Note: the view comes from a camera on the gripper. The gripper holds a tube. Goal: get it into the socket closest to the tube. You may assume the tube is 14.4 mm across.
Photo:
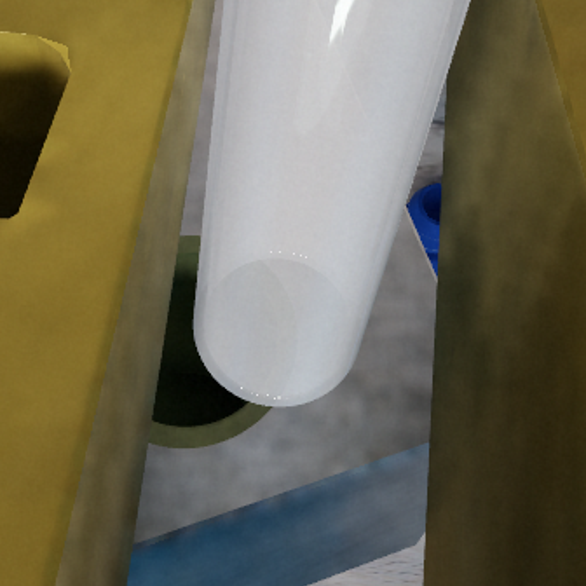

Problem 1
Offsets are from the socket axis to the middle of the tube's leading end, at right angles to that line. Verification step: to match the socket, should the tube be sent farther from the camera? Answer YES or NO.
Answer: YES
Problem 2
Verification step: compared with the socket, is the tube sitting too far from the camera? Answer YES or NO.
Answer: NO
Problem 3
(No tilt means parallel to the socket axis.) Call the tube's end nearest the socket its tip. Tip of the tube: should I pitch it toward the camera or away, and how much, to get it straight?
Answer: Away, 5.2°
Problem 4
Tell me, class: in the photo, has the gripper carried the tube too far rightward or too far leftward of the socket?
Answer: It has carried it too far rightward.
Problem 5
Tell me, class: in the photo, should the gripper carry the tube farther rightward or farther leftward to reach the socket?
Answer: It should carry it farther leftward.
